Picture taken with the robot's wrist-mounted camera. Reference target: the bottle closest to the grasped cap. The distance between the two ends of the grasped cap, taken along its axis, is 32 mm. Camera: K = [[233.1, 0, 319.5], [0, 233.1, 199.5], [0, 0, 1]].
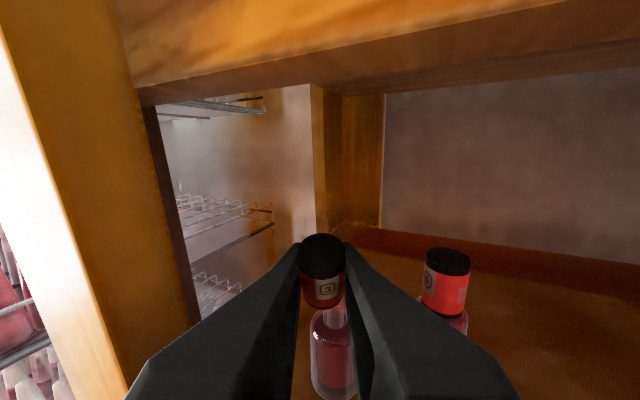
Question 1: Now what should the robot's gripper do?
Tilt the grasped cap's top 23° away from the viewer, pivoting on its bottom. Shift the grasped cap 6.2 mm to the right. Then slide it straight on.
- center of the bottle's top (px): (334, 301)
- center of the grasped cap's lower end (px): (322, 289)
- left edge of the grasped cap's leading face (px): (302, 289)
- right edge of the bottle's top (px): (347, 301)
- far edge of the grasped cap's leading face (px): (323, 271)
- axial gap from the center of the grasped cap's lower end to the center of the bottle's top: 8.1 mm
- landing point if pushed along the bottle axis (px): (323, 302)
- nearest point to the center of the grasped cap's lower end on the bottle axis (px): (334, 288)
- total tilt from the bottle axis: 23°
